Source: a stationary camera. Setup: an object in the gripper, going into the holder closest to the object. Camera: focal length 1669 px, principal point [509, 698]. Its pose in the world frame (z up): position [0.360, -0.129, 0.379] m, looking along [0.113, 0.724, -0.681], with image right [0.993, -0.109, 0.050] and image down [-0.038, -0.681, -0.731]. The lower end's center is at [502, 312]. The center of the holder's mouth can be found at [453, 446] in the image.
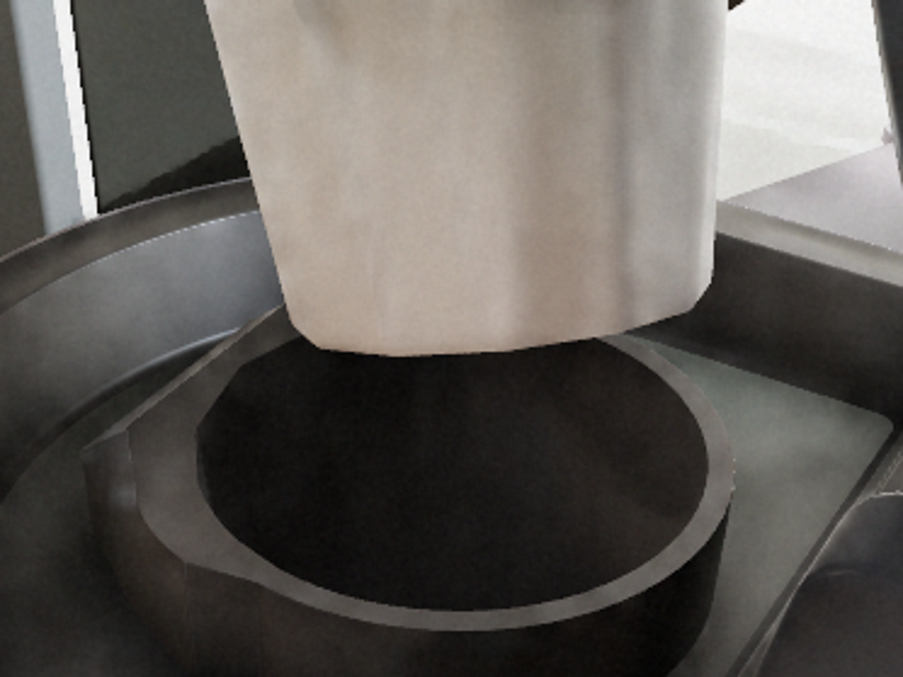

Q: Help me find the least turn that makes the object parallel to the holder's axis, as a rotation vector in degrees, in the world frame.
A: [20, 6, 0]
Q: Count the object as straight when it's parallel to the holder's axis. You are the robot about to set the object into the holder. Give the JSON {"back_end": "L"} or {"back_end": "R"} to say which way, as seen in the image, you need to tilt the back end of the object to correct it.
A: {"back_end": "R"}
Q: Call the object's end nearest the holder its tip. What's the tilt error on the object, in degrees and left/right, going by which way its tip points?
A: 8° right
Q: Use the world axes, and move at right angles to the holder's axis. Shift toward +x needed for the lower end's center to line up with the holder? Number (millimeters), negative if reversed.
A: -4.8
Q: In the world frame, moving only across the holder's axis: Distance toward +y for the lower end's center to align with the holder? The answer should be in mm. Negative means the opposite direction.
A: -7.5
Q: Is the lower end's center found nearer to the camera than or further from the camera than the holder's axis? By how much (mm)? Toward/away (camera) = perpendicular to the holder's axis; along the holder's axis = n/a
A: further, 8.0 mm
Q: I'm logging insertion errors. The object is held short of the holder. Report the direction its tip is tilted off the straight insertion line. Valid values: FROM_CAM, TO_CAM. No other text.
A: TO_CAM
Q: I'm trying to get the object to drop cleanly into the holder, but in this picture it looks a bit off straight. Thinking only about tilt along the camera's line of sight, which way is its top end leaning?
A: Away from the camera
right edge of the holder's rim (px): [706, 458]
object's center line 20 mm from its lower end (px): [479, 76]
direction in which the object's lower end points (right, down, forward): [0.09, 0.91, 0.39]
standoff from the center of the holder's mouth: 9.2 mm
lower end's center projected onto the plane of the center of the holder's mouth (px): [497, 399]
